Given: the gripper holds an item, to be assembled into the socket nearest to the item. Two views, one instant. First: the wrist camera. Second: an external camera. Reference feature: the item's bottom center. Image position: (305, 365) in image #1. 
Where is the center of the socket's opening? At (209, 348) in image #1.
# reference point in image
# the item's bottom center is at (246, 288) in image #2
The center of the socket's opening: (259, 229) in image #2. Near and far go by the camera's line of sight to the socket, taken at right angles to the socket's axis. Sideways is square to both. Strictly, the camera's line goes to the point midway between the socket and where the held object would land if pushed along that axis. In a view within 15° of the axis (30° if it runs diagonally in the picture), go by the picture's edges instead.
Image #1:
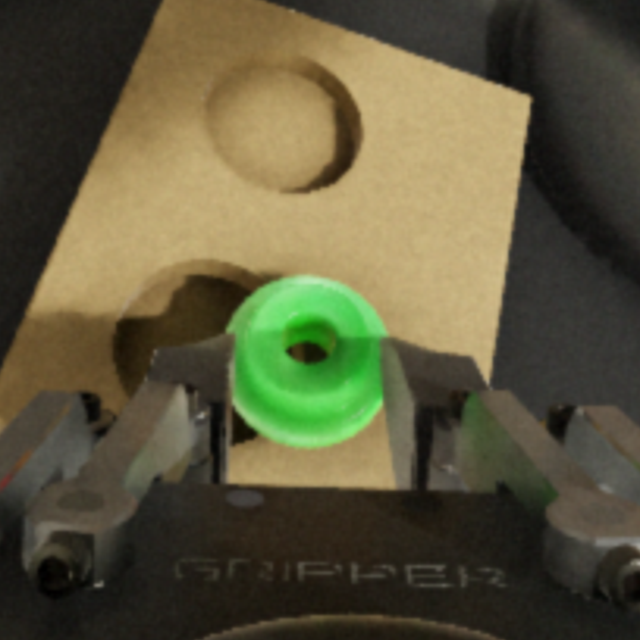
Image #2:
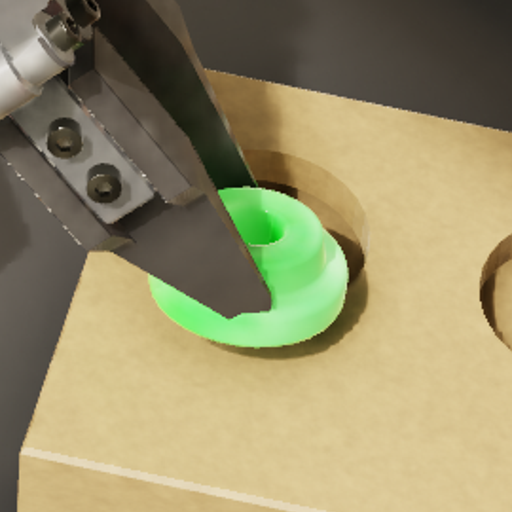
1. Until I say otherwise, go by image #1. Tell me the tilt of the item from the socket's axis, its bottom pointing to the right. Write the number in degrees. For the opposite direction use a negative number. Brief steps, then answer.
Bottom at (305, 365)
10 mm back along its center line: (307, 343)
If it were straight, that would be at (318, 346)
The difference has a component of 10.9 px to the left
At about 5.35 px/mm, that's 10.9 / 5.35 = 2.0 mm
Its upper end leans asin(2.0 / 10) = 12° that way, so its bottom points to the right
Answer: 12
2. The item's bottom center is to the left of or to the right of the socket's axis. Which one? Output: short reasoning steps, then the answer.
Bottom at (305, 365), socket at (209, 348)
Gap along the axis ≈ 5.4 mm
Pushed straight in, it lands at (299, 375)
Its miss has a component of 90.3 px to the right
Scale that way ≈ 5.07 px/mm
Offset = 90.3 / 5.07 = 17.8 mm
Answer: Right
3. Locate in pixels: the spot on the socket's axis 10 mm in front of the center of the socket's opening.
(219, 329)
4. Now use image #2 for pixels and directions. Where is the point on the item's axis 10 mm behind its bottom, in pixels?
(253, 239)
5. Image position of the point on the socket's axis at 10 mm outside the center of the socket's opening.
(264, 190)
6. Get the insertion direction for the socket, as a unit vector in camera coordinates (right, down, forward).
[-0.11, 0.70, 0.71]
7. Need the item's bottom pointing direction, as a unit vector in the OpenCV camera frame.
[-0.14, 0.83, 0.54]
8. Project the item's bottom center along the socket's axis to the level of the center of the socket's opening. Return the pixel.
(243, 309)
